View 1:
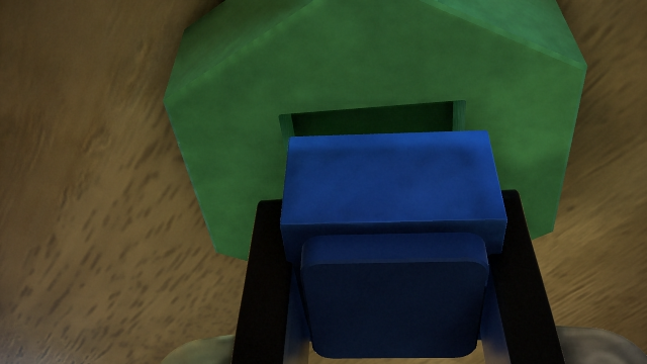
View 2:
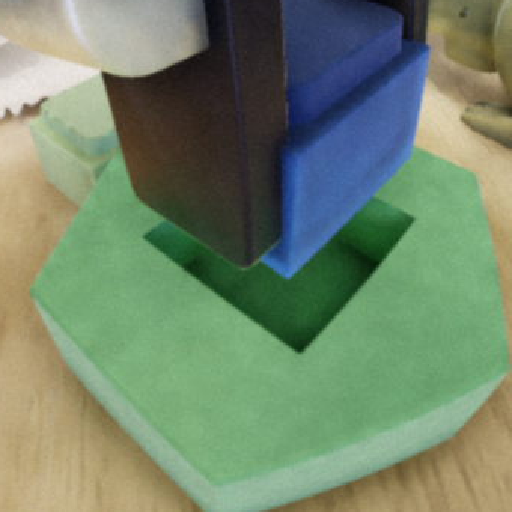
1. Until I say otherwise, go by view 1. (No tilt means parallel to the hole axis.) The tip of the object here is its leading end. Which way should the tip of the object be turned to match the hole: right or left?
Left
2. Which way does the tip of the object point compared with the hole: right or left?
Right
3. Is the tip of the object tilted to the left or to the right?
The tip is tilted to the right.
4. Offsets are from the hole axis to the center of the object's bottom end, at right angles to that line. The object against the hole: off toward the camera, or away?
toward the camera
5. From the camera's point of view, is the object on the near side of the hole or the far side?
The near side.
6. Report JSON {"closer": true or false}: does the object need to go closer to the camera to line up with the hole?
{"closer": false}
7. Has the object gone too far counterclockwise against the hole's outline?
No
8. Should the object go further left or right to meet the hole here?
left
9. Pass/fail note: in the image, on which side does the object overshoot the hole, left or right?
Right
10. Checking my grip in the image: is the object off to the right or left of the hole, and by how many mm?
Right, 1.9 mm
